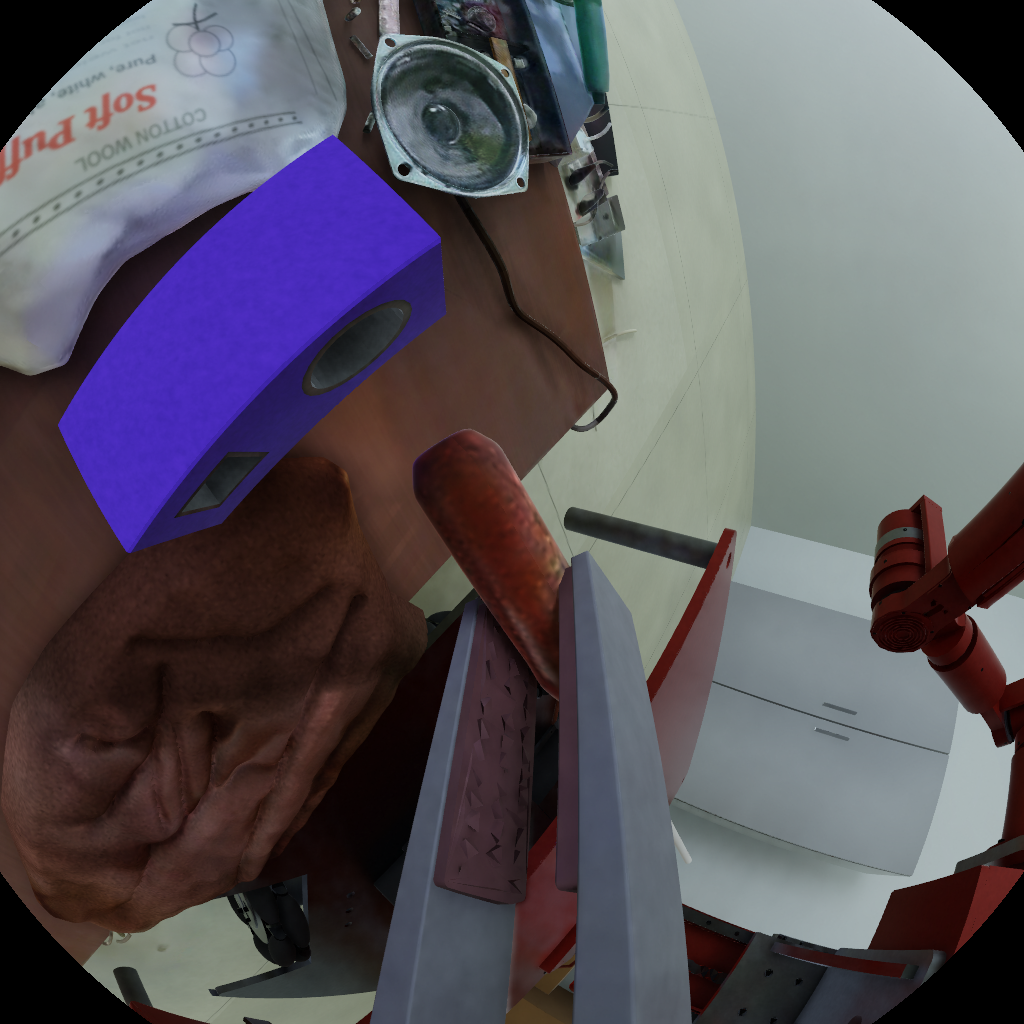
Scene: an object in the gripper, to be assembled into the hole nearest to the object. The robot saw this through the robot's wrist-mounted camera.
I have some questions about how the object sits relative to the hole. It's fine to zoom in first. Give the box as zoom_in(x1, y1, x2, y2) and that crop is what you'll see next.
zoom_in(130, 260, 600, 730)
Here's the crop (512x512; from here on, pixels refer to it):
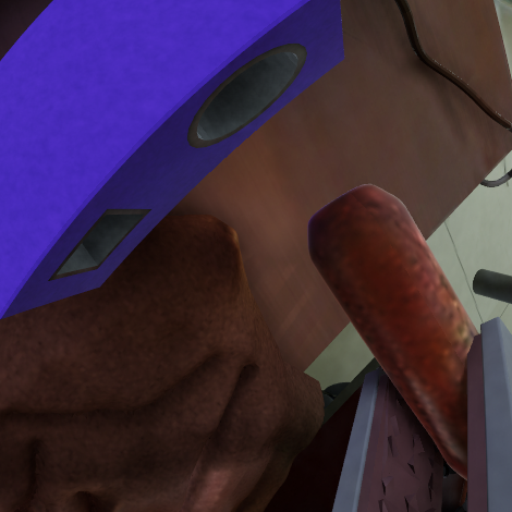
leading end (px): (337,199)
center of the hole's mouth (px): (248,97)
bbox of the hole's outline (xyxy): [196, 51, 298, 140]
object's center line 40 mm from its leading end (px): (454,392)
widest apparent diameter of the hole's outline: 128 px
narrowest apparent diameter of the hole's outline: 42 px
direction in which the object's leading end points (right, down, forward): [-0.50, -0.85, -0.16]
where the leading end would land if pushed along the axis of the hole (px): (252,97)
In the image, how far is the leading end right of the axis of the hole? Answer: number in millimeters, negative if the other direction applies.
0.4
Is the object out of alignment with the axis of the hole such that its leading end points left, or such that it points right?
right
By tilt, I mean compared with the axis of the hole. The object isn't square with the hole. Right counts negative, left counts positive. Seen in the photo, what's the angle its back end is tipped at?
9°
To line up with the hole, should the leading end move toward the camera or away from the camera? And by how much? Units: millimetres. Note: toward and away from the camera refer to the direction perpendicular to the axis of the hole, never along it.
toward, 1.6 mm
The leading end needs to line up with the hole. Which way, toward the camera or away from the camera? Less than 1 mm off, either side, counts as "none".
toward
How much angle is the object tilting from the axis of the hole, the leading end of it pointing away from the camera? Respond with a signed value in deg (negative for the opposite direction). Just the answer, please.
1
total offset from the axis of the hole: 1.6 mm
